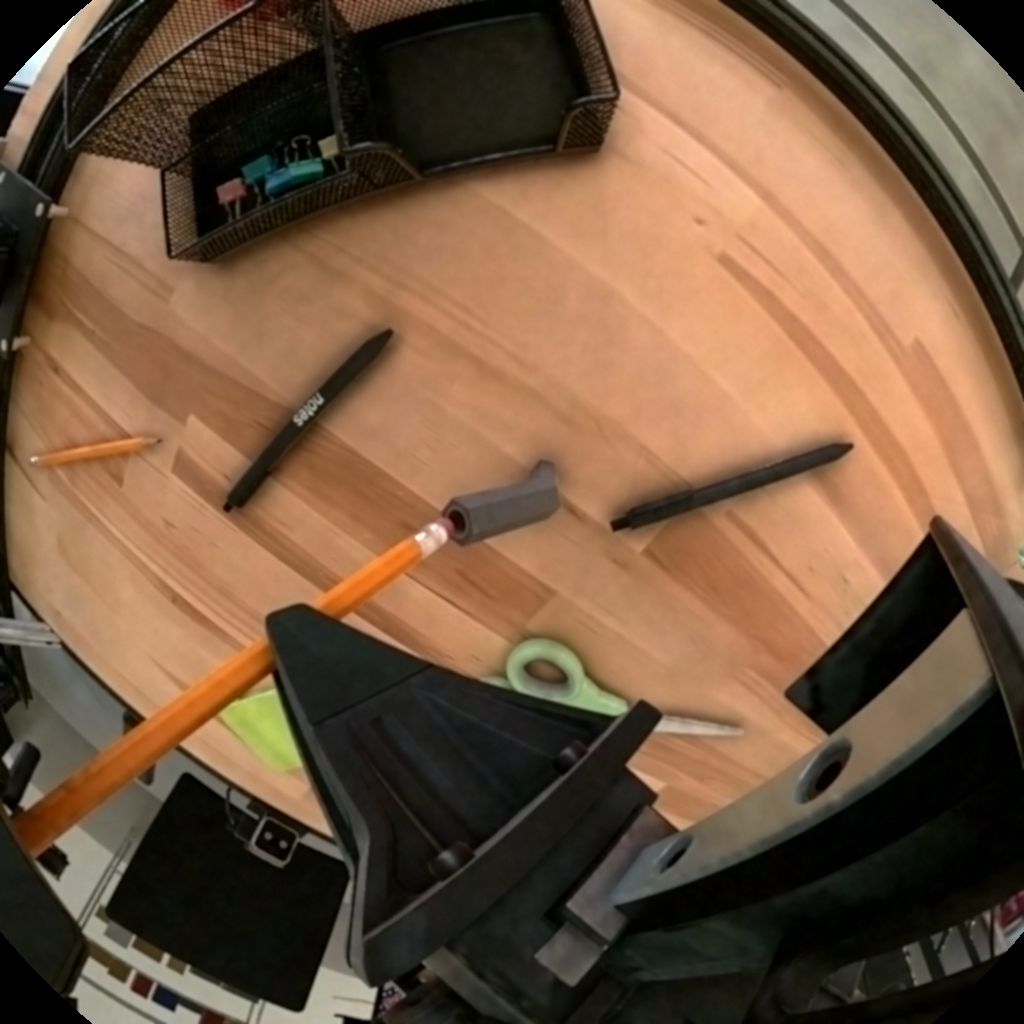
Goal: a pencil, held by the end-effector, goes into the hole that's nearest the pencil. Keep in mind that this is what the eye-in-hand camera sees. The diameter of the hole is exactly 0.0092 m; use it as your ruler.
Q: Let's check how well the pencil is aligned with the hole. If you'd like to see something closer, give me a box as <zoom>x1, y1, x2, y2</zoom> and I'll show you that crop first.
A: <zoom>350, 470, 480, 600</zoom>
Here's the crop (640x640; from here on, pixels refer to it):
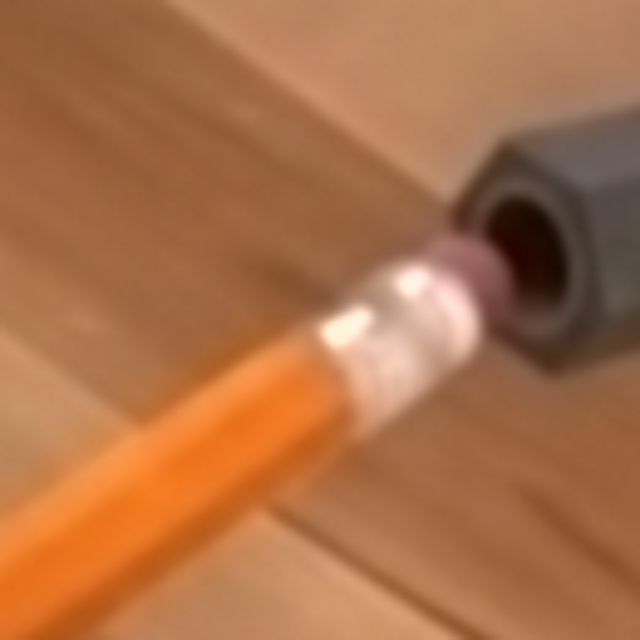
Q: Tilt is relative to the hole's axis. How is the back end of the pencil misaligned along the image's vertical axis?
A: Tilted down
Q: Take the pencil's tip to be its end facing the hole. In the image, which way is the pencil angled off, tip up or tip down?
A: Tip up
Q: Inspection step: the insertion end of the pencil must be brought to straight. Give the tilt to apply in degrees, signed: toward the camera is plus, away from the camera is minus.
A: 10.0°
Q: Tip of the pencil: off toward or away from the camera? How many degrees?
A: Away, 10.0°
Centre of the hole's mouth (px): (525, 259)
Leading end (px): (476, 278)
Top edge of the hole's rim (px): (507, 193)
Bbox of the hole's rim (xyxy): [481, 192, 571, 324]
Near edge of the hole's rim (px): (567, 247)
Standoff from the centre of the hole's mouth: 4.7 mm
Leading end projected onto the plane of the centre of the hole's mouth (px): (528, 264)
